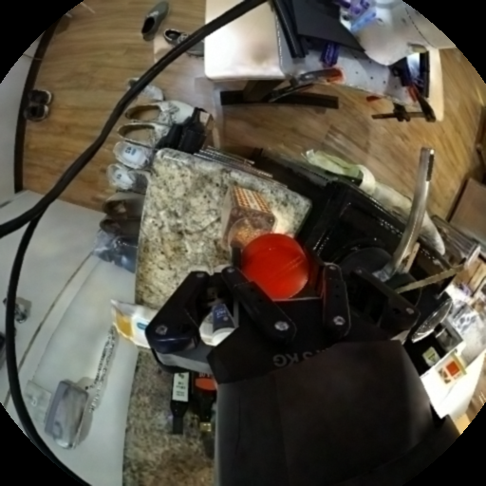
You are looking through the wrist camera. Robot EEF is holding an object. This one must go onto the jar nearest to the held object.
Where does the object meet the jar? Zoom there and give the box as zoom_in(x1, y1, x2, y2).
zoom_in(200, 200, 310, 310)
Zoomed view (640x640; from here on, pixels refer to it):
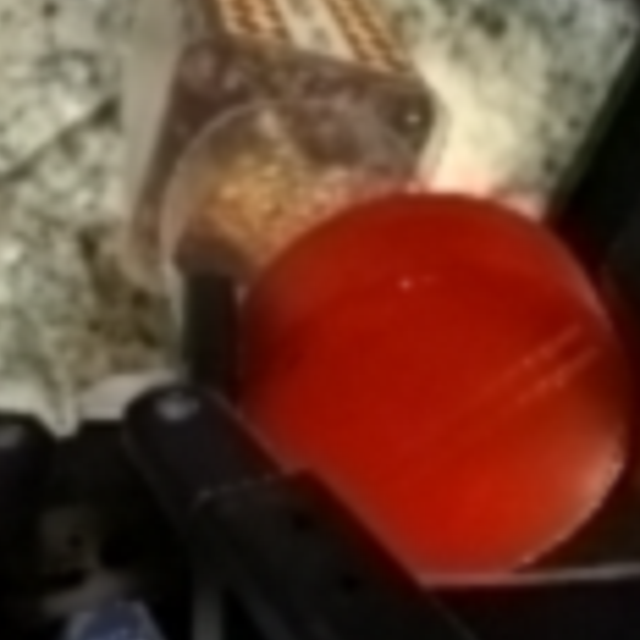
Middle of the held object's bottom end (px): (414, 363)
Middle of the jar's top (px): (311, 280)
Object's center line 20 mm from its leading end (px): (438, 443)
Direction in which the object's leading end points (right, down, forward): [-0.04, -0.45, 0.89]
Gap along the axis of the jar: 36.9 mm
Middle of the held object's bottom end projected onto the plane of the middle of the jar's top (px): (366, 241)
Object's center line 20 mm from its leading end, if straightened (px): (447, 449)
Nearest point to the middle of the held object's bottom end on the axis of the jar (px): (349, 408)
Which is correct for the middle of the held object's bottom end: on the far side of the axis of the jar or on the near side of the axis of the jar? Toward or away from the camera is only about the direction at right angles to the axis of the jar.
Near side
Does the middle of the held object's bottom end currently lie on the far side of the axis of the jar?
No
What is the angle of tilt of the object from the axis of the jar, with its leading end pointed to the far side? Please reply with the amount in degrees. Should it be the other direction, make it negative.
4.4
